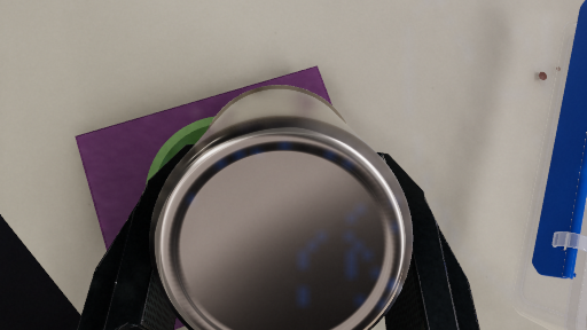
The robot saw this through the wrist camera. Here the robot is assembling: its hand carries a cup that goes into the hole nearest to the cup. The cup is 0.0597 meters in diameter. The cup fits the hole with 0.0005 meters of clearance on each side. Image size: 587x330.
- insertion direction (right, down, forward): [-0.11, 0.18, 0.98]
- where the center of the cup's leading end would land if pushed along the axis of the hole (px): x=275, y=174
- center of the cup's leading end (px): x=279, y=164
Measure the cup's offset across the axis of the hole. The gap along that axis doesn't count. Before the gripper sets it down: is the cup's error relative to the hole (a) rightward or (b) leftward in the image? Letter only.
a
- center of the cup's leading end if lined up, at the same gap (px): x=221, y=183
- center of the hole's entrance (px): x=226, y=190
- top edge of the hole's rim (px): x=228, y=123
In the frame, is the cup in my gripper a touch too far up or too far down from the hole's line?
up
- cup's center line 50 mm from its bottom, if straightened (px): x=293, y=129
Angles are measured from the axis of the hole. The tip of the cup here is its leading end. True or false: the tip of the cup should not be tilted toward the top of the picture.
True
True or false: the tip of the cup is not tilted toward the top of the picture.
False
